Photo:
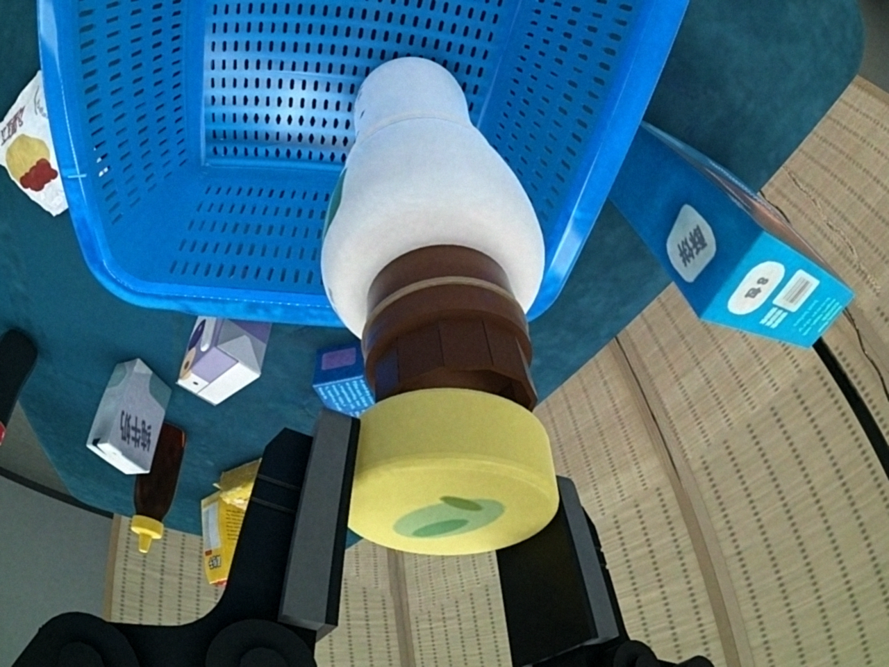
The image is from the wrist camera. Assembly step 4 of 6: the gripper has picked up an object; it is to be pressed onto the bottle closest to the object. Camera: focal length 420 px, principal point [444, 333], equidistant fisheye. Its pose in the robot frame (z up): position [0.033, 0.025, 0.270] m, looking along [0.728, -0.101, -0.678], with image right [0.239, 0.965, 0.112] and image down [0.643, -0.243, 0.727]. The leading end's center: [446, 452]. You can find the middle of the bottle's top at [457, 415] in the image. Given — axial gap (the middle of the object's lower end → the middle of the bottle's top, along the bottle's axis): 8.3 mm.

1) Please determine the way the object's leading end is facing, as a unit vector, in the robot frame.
[0.14, 0.08, -0.99]
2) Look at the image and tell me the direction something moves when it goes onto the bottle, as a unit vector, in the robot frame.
[0.00, 0.00, -1.00]
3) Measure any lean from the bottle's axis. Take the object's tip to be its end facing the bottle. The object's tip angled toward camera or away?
away
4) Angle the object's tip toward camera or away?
toward
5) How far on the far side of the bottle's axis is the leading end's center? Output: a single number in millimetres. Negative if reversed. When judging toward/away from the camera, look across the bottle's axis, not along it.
-0.4
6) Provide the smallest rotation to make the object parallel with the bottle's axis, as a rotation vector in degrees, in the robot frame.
[-5, 8, 0]
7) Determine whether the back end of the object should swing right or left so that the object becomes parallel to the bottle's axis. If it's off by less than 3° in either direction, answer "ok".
Right
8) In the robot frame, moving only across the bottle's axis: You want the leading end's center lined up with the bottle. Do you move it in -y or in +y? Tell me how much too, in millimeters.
3.0 mm +y
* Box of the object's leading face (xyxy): [344, 384, 547, 498]
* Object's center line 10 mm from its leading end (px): [446, 497]
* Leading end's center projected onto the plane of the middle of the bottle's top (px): [441, 417]
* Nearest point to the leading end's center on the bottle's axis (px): [462, 451]
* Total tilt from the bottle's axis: 9°
